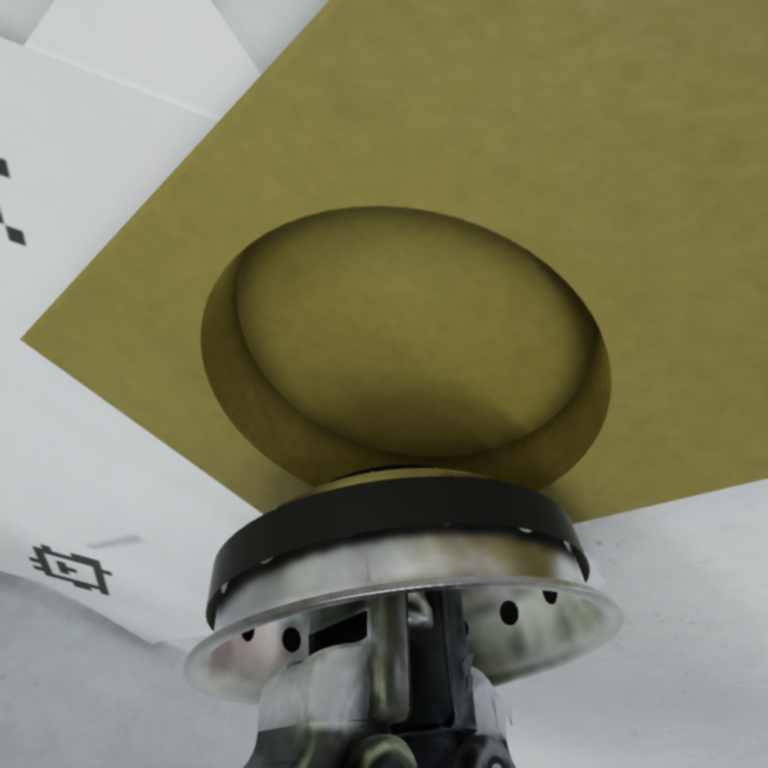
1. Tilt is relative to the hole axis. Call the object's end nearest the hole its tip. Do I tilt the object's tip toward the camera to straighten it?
No.

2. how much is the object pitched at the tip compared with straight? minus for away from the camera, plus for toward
+4°

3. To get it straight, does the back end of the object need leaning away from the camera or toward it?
Toward the camera

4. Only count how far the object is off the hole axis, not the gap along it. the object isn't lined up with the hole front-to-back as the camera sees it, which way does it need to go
forward, toward the camera

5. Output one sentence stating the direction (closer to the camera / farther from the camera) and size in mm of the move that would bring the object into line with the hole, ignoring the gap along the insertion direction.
Move it 30 mm closer to the camera.

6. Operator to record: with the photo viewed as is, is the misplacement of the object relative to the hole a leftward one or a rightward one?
Rightward

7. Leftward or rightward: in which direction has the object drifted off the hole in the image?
Rightward

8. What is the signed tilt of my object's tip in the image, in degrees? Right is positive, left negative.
-17°

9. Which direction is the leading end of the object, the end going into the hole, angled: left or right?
left
